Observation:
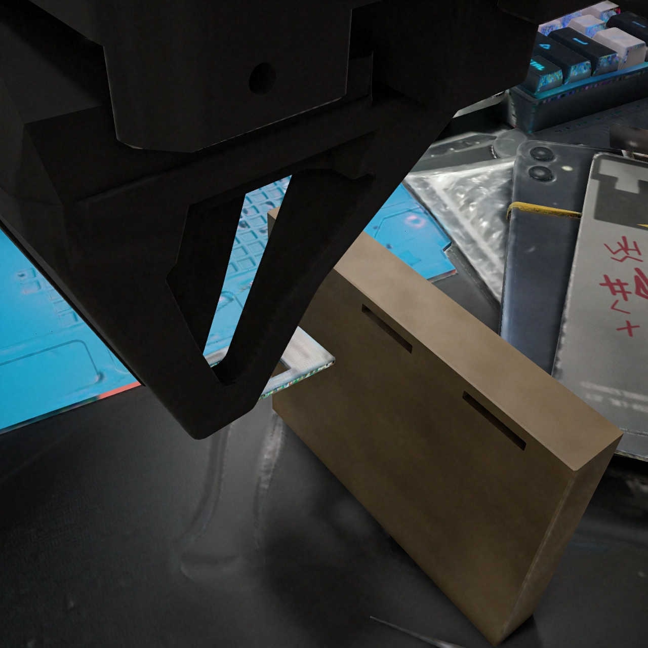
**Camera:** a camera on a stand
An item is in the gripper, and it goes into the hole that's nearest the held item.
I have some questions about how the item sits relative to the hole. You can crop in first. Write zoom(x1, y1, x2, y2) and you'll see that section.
zoom(290, 220, 500, 430)
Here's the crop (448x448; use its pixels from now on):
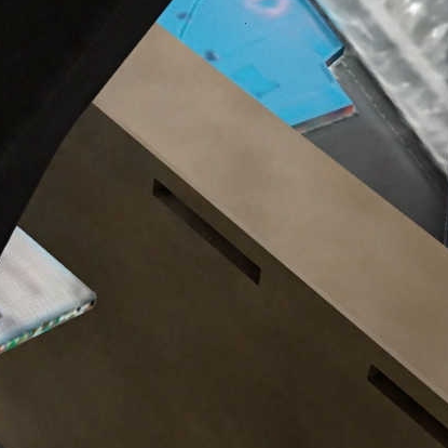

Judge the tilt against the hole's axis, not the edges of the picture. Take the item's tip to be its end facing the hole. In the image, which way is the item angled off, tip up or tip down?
Tip down

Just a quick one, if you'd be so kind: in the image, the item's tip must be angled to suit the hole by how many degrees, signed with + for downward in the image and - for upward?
-5°

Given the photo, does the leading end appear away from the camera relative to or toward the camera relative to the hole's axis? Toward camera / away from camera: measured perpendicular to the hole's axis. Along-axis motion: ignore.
Away

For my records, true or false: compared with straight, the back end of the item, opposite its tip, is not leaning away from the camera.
True

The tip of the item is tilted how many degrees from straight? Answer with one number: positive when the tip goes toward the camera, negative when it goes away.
-8°

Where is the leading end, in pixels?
[51, 257]

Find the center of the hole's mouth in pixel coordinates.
[205, 230]

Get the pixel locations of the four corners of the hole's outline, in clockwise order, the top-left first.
[154, 177], [261, 268], [258, 286], [152, 194]

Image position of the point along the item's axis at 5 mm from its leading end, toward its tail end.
[14, 273]

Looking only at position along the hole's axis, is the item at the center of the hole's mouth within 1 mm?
No

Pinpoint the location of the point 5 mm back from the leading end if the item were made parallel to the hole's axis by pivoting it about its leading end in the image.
[14, 278]

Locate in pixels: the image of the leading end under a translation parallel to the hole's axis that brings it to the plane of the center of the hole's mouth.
[168, 193]
